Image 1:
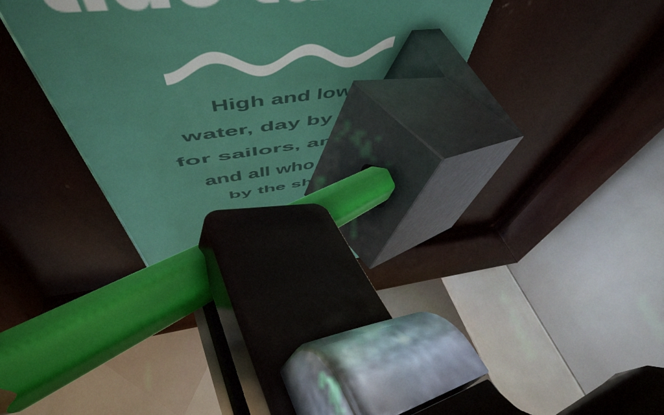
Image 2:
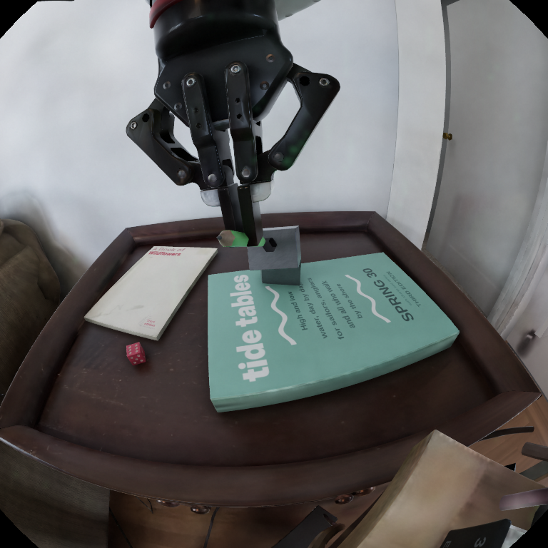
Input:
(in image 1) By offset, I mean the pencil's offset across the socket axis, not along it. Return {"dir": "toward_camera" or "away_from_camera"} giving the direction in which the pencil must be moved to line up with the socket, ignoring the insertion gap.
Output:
{"dir": "away_from_camera"}

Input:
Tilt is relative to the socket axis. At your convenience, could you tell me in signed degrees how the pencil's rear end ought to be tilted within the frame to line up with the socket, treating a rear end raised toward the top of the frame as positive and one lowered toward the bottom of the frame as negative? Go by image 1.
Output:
+6.2°

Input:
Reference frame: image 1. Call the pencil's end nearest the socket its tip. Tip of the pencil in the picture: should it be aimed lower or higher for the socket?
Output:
lower

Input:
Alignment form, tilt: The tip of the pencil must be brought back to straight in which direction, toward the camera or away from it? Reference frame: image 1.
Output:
The tip must be brought back 4.0° toward the camera.
